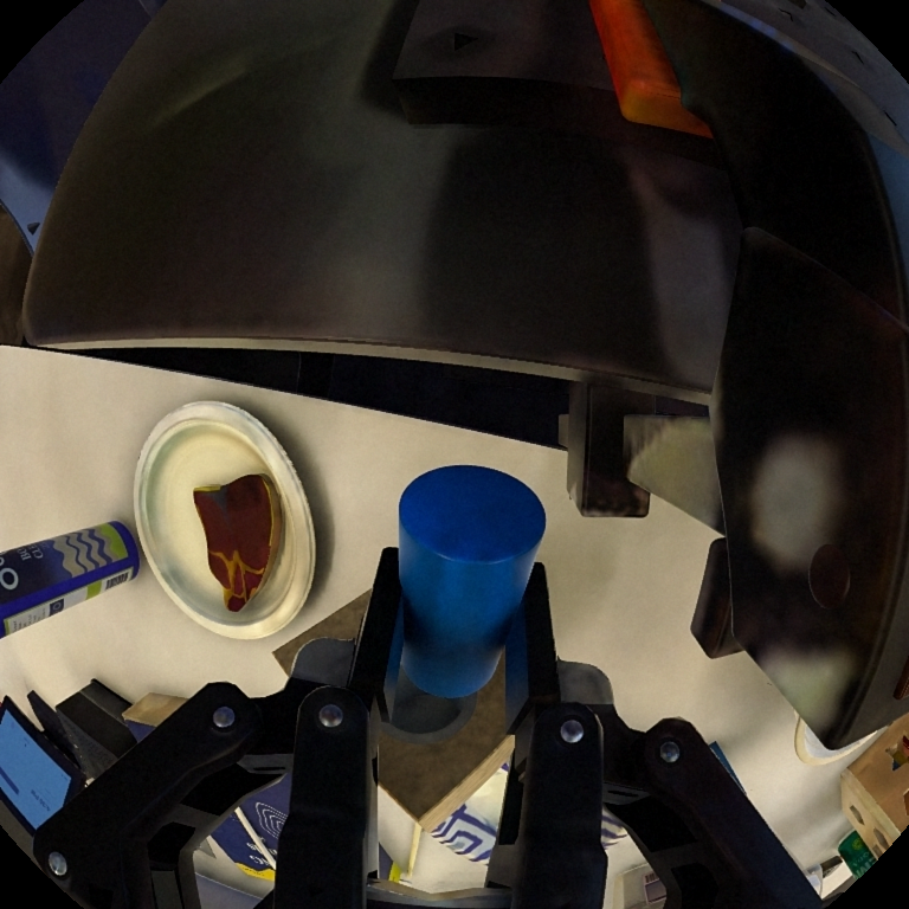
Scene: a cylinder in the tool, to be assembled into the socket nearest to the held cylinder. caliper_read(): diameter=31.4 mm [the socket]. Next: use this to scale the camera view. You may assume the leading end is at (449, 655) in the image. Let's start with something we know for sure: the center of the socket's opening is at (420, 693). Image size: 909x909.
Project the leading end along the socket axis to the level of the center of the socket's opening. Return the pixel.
(451, 689)

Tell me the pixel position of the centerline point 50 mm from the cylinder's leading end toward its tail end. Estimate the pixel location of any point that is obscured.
(467, 541)

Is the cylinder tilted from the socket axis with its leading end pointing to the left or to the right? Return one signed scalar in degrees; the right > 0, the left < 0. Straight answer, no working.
-6

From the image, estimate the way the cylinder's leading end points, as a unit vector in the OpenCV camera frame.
[-0.08, 0.83, 0.54]

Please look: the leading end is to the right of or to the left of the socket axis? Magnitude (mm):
Right, 10.6 mm

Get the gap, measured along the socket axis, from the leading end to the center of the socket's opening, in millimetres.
24.5 mm

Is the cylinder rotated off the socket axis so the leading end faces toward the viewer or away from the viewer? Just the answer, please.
Away

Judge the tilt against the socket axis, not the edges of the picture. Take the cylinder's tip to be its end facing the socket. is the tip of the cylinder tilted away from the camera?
yes

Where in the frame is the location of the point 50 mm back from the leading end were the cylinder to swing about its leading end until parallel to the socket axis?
(442, 536)

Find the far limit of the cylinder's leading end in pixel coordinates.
(443, 616)

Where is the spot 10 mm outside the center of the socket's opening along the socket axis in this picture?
(418, 680)
